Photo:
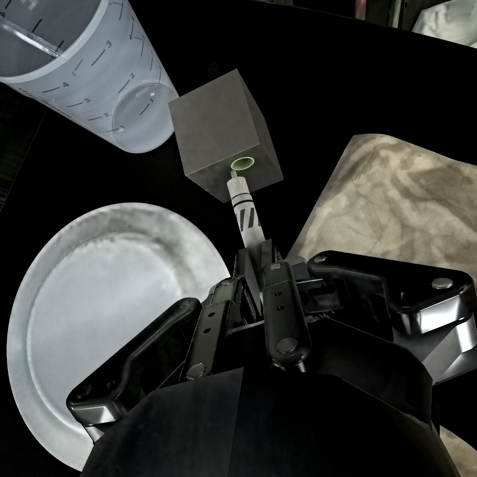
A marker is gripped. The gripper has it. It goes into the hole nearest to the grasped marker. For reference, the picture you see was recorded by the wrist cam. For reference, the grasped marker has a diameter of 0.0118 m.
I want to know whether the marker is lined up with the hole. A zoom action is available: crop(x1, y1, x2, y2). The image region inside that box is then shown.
crop(170, 140, 280, 250)
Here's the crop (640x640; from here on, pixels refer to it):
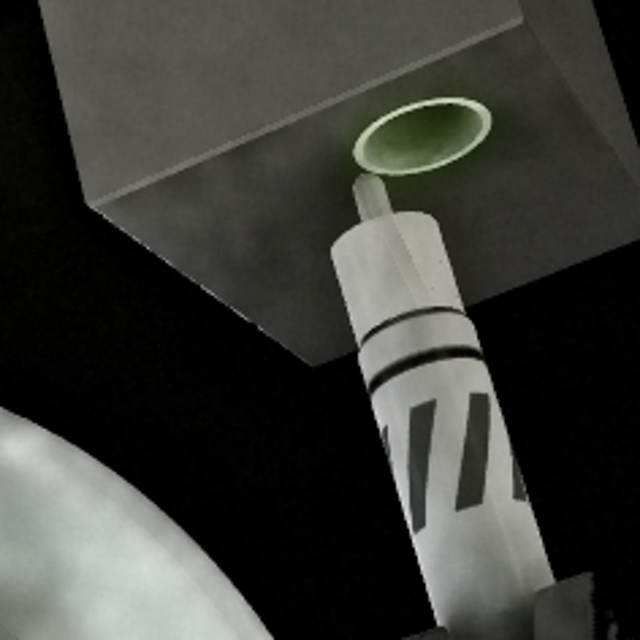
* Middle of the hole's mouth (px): (422, 137)
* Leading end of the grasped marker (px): (364, 174)
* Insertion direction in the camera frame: [-0.25, -0.93, 0.28]
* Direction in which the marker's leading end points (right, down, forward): [-0.27, -0.93, 0.26]
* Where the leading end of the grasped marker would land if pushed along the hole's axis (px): (359, 156)
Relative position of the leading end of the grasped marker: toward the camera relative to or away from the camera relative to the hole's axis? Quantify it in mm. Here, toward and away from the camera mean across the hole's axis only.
0 mm
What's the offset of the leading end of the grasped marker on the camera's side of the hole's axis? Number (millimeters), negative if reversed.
0
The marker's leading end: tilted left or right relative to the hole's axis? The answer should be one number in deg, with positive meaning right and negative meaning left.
-1
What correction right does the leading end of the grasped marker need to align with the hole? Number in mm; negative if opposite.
7
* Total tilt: 2°
